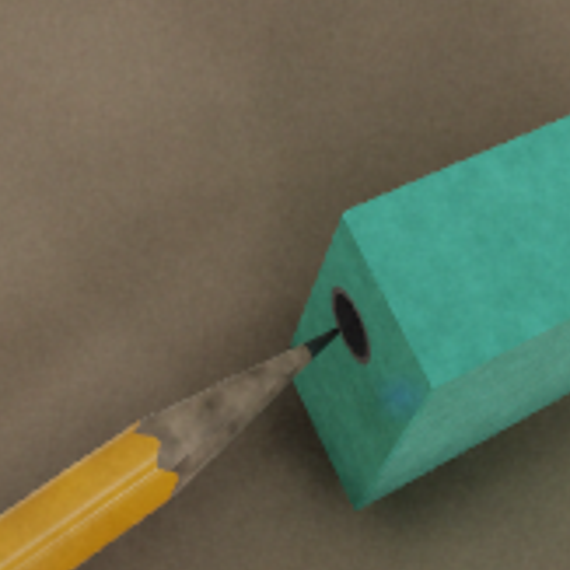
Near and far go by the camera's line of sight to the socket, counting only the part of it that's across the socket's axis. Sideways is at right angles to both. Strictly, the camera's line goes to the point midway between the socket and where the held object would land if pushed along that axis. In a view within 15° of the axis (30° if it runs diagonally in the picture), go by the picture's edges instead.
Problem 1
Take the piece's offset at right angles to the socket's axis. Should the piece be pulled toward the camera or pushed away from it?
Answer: pulled
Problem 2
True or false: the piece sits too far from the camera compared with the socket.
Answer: True
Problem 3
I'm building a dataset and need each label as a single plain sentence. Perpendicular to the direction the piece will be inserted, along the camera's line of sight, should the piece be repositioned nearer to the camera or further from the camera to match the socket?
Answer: It should be repositioned nearer to the camera.
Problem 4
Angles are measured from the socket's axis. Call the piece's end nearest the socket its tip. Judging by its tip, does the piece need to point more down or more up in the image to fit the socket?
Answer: down
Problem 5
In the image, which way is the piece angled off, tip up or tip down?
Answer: Tip up
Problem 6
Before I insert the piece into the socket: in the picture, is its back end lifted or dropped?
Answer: Dropped
